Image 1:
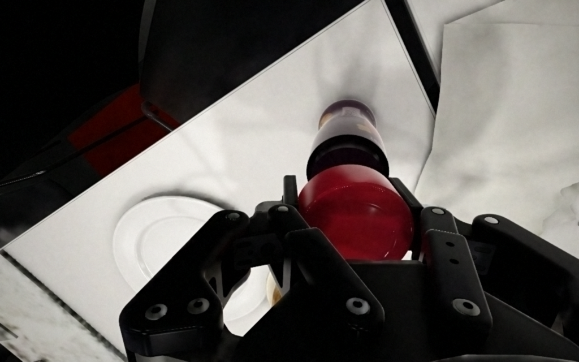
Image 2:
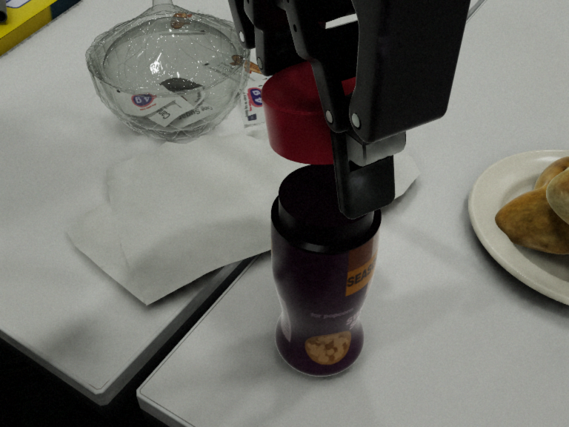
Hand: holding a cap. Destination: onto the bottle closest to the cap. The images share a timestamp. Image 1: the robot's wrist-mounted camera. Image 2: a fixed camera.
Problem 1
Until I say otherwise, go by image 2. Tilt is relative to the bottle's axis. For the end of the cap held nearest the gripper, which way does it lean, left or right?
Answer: left

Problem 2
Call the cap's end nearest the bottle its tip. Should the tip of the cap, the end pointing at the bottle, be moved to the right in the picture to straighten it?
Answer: No

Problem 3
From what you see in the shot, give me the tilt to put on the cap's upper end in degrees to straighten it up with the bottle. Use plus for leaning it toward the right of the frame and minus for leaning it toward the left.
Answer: 8°

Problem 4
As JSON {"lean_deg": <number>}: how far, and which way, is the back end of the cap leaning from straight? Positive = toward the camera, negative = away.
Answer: {"lean_deg": -7}

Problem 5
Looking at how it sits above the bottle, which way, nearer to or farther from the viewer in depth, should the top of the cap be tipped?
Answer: Toward the viewer
